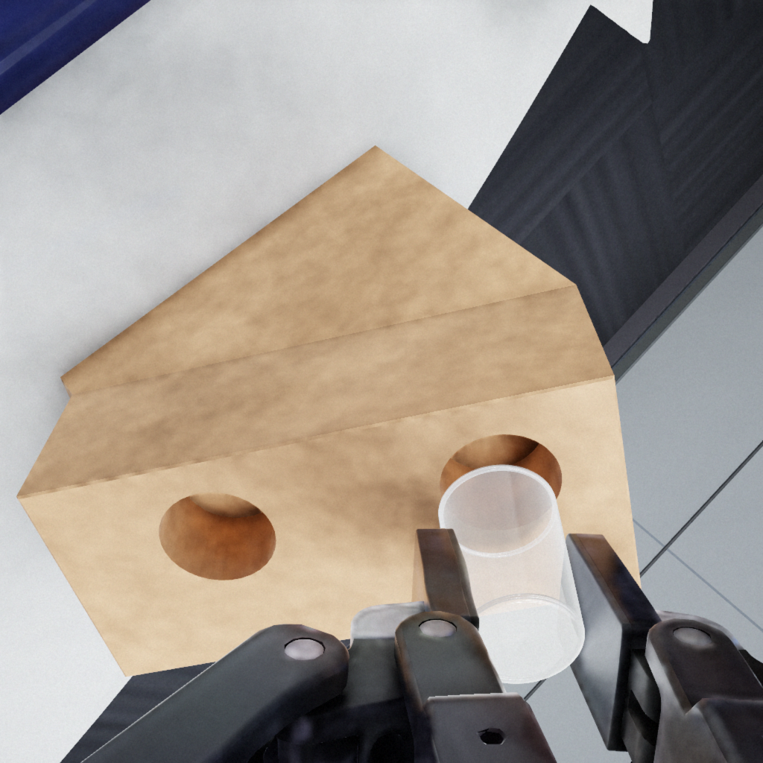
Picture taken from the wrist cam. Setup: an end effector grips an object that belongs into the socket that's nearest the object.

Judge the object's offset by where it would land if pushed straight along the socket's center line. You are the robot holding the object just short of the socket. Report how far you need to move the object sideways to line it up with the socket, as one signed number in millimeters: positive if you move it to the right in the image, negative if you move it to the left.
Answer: +1.6 mm
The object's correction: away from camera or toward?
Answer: Toward the camera.
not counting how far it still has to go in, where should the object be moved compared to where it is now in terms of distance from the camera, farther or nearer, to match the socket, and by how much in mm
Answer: nearer, 5.2 mm
